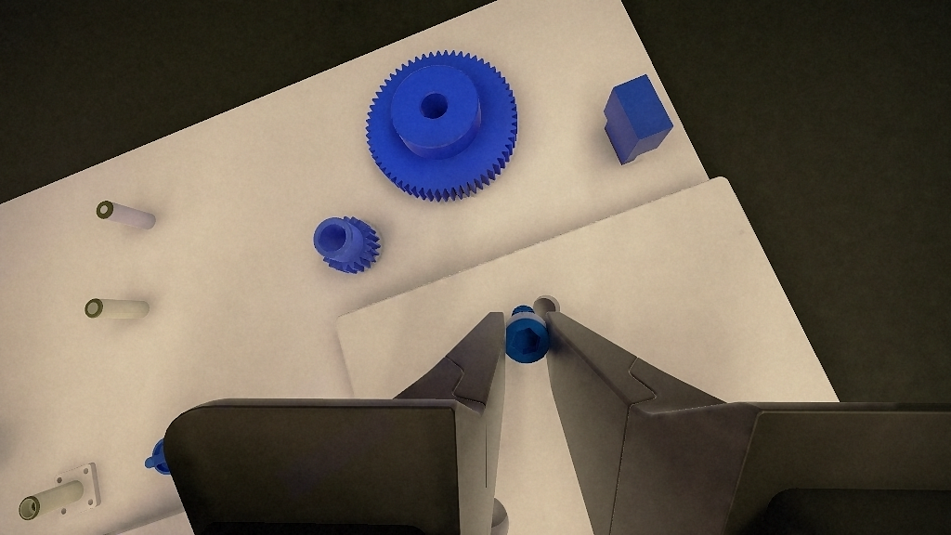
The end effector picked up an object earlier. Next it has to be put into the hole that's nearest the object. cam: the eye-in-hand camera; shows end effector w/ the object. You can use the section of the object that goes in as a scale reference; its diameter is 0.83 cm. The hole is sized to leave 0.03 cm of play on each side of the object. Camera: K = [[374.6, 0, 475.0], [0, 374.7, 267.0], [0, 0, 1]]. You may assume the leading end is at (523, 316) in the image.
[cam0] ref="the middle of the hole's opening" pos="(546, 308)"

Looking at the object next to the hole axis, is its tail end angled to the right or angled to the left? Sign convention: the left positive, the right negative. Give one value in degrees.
-1

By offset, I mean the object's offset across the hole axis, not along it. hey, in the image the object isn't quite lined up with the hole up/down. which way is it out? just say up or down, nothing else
down

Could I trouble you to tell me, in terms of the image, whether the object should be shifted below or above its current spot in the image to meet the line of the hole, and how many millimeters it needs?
Above, 2.9 mm

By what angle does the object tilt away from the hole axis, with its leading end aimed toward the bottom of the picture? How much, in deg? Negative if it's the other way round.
-15

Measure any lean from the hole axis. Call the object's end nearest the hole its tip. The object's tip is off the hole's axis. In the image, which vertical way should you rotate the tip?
Down

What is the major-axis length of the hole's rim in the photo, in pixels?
27 px

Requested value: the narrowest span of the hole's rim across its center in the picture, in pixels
26 px

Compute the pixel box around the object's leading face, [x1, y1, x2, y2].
[511, 304, 535, 328]

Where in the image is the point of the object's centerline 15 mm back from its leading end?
(525, 328)

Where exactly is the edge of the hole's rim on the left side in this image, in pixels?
(533, 308)

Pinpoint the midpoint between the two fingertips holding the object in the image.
(519, 329)

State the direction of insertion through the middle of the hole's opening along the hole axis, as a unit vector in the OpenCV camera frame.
[0.12, 0.14, 0.98]

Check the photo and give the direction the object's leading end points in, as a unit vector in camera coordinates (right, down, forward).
[0.09, -0.11, 0.99]

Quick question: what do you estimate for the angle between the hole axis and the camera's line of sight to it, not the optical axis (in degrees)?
5 deg

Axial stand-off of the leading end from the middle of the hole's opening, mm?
Can't tell exactly from nearly end-on: about 0 to 14 mm. A look from the side would settle it.

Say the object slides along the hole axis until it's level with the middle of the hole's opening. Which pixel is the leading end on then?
(523, 316)

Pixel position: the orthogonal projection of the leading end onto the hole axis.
(547, 307)

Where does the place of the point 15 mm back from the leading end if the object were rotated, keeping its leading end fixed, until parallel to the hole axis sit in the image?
(523, 315)

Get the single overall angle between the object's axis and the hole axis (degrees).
15 deg
